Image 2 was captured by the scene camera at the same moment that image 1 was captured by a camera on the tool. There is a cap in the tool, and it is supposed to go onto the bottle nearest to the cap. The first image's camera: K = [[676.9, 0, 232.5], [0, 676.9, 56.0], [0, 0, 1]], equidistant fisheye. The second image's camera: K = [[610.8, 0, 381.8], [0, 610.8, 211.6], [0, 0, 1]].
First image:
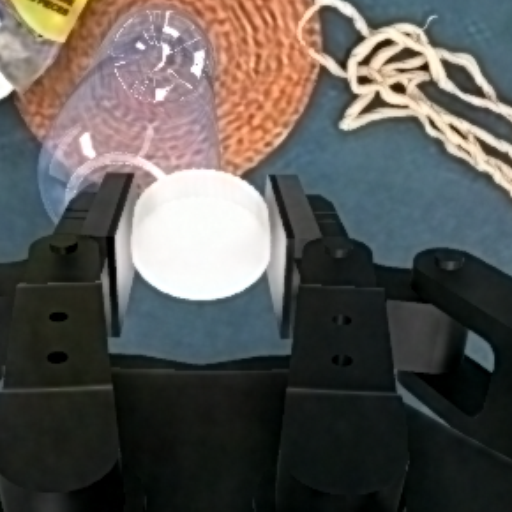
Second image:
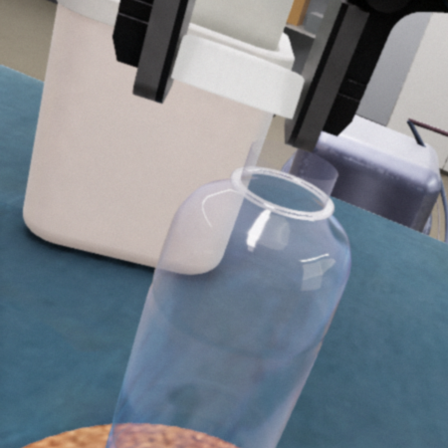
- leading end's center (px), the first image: (201, 222)
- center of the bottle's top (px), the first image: (121, 206)
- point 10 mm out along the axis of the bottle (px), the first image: (116, 224)
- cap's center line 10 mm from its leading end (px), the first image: (200, 252)
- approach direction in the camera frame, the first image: [-0.05, -0.25, 0.97]
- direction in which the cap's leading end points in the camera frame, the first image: [-0.03, -0.45, 0.89]
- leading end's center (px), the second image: (232, 98)
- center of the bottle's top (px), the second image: (284, 190)
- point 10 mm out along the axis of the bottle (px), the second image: (295, 158)
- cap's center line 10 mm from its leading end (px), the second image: (244, 60)
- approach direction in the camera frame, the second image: [-0.37, 0.87, 0.32]
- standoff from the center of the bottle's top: 22.5 mm
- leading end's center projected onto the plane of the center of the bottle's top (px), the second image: (207, 178)
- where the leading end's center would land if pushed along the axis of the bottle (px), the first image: (200, 181)
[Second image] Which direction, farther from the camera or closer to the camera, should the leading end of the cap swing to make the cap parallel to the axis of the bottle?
farther
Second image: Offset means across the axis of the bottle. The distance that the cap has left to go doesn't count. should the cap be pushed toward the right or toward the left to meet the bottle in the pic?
toward the right
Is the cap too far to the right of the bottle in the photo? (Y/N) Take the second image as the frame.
N
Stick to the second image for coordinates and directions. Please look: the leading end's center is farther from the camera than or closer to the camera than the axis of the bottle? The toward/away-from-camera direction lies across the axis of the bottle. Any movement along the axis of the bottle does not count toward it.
closer
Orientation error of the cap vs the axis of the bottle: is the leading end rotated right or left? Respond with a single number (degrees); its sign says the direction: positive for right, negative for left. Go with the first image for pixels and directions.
-1
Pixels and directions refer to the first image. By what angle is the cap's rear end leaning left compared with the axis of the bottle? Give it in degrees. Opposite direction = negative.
-1
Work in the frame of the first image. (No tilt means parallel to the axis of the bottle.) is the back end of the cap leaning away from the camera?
yes
